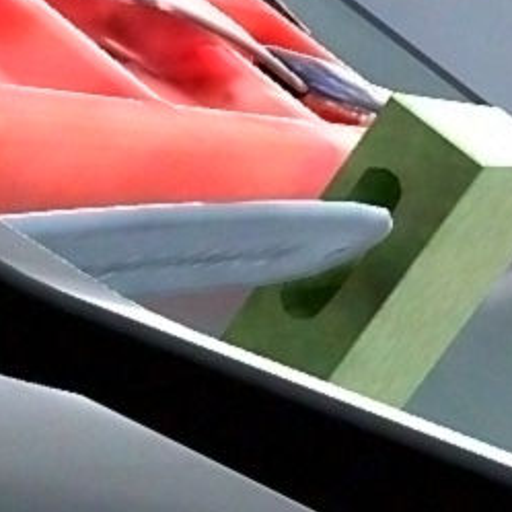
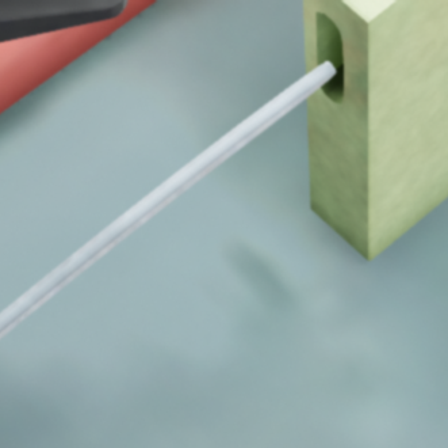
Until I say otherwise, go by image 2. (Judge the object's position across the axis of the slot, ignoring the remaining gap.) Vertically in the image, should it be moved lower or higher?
Higher
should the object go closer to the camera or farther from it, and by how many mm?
farther from the camera, 3 mm
